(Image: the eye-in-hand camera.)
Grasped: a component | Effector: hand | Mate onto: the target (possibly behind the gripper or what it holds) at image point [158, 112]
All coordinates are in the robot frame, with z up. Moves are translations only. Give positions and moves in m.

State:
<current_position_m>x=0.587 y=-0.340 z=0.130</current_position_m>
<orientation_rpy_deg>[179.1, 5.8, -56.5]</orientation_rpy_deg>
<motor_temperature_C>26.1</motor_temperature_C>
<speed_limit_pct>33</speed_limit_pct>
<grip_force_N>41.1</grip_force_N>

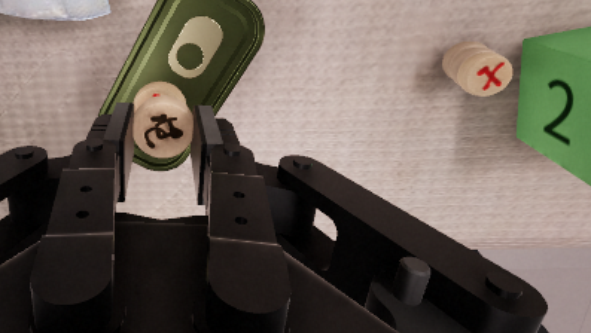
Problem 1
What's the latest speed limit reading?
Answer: 33%

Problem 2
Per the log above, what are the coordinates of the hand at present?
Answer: x=0.587 y=-0.340 z=0.130
